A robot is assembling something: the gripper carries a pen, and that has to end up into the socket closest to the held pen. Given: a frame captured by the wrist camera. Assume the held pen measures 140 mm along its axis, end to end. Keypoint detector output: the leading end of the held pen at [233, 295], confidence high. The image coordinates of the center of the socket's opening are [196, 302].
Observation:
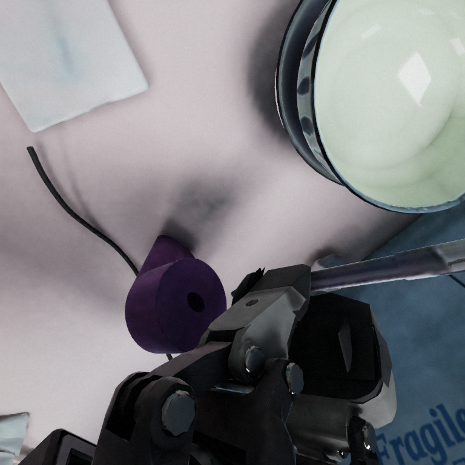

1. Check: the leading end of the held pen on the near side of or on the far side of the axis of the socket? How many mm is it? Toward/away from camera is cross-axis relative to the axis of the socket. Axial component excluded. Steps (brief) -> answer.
Leading end at [233, 295], socket at [196, 302]
Gap along the axis ≈ 22.0 mm
Pushed straight in, it lands at [207, 300]
Its miss has a component of 11.2 px to the far side
Scale that way ≈ 1.22 px/mm
Offset = 11.2 / 1.22 = 9.2 mm
Answer: far side, 9.2 mm
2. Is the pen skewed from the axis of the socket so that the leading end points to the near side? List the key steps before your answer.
If it were straight, the pen would be seen about 50° from end-on
It's seen about 45° from end-on
Its tail end leans 50 - 45 = 5° to the near side, so its leading end points to the far side
Answer: no
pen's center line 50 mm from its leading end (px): [312, 281]
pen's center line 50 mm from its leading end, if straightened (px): [315, 278]
